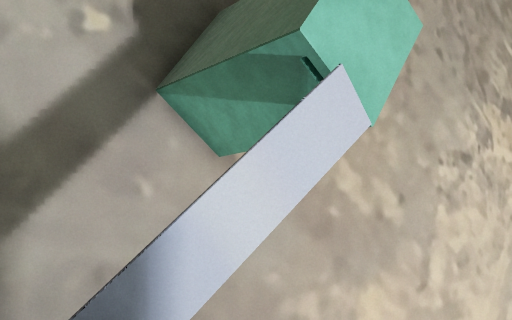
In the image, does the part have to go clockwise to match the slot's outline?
No.
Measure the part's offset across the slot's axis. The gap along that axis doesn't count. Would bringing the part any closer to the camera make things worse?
Yes
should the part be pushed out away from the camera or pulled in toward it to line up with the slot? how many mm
pushed out away from the camera, 8 mm
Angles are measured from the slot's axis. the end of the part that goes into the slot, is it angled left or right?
right
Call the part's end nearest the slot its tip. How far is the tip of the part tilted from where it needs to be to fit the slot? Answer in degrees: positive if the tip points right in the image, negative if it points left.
+13°
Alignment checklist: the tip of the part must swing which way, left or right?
left
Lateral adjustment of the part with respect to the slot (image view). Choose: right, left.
Left
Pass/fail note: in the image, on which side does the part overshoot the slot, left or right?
Right
